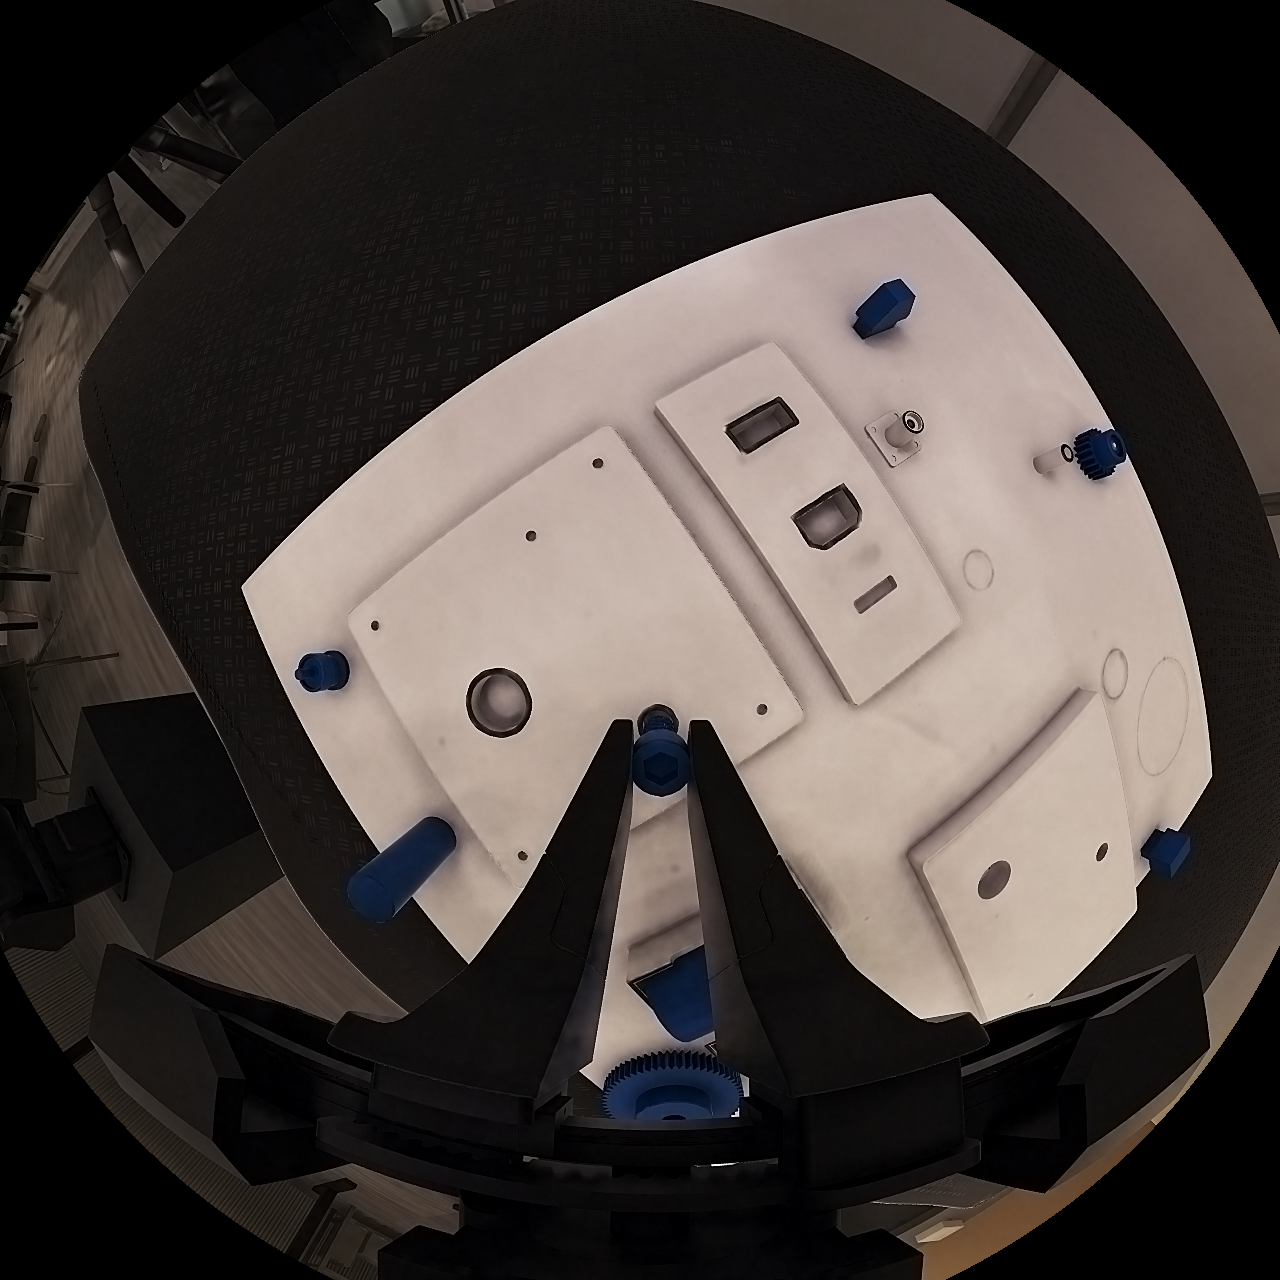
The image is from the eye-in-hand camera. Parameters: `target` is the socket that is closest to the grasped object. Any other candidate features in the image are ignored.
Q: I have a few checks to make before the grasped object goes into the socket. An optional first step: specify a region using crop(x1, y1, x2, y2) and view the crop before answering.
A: crop(600, 670, 720, 790)
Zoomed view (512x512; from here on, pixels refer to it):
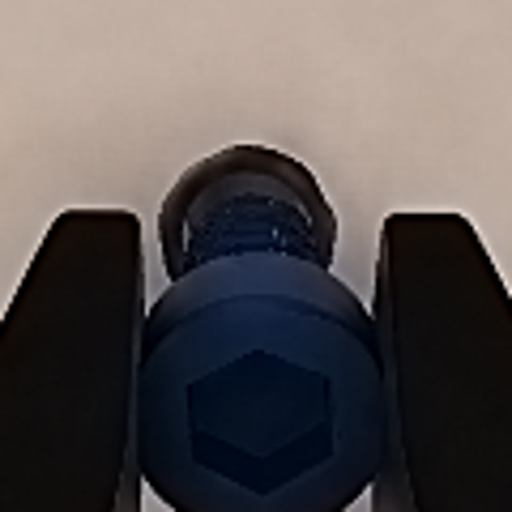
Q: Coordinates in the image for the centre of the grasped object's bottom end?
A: (252,256)
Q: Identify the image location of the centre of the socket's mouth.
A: (246,235)
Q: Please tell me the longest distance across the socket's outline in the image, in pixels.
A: 129 px
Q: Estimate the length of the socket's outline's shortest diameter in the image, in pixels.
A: 125 px
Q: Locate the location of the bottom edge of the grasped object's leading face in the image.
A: (252,321)
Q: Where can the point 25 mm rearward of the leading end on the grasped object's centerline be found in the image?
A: (259,401)
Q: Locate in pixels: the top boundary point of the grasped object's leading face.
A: (253,191)
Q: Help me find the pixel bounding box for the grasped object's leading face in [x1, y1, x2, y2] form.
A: [185, 192, 320, 320]
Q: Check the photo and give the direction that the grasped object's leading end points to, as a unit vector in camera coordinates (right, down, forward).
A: [0.03, -0.11, 0.99]
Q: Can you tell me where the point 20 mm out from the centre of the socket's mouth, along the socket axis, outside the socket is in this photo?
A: (249,297)
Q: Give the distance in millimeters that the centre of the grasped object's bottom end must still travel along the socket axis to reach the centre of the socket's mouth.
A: Can't tell exactly from nearly end-on: roughly 13 to 29 mm. A side view would help.
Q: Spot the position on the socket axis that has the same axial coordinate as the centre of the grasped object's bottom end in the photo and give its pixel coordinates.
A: (249,292)
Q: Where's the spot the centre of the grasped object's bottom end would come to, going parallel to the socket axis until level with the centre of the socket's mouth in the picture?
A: (249,204)
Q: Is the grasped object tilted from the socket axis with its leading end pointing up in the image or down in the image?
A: up
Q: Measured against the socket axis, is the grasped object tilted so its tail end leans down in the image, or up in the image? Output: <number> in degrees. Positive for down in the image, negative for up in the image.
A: 5
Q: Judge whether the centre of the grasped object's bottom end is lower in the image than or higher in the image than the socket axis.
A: higher
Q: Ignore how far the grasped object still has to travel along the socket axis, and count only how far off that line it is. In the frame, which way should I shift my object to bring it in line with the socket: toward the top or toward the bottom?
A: bottom
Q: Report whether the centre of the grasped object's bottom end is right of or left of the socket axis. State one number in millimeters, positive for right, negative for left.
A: 0.2
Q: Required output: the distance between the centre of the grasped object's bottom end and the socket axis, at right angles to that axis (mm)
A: 2.2 mm
